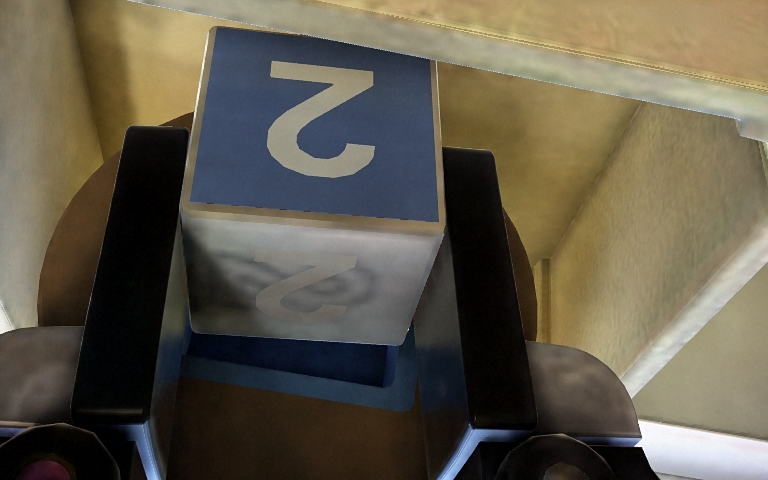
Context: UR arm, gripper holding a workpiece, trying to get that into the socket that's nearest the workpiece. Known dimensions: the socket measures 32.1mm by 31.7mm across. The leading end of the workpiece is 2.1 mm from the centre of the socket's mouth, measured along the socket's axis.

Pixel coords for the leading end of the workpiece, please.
(303, 254)

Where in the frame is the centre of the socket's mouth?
(299, 274)

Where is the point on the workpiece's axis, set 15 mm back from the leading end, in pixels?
(311, 193)

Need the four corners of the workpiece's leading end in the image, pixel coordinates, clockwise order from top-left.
(213, 167), (399, 184), (403, 350), (189, 336)

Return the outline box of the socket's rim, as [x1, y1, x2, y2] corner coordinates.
[162, 174, 414, 389]

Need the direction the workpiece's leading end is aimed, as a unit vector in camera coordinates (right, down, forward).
[-0.15, 0.55, 0.82]

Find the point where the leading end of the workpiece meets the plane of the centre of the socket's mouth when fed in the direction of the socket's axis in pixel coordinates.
(302, 261)

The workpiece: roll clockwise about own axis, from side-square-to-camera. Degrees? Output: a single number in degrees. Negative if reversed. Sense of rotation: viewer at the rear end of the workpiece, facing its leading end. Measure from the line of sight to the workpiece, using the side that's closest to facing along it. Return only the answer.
-4

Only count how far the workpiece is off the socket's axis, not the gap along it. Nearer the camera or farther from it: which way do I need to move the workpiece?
Nearer the camera.

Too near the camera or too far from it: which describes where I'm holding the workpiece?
Too far from it.

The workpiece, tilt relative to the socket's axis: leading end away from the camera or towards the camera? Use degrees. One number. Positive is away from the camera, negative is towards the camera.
1

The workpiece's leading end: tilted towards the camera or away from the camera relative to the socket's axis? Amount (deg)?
1 degree away

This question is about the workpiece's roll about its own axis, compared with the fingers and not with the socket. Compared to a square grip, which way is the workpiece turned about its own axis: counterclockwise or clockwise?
Clockwise

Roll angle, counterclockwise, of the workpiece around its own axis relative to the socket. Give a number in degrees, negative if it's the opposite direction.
7

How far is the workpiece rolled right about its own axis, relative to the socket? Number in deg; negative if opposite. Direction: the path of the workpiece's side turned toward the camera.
7
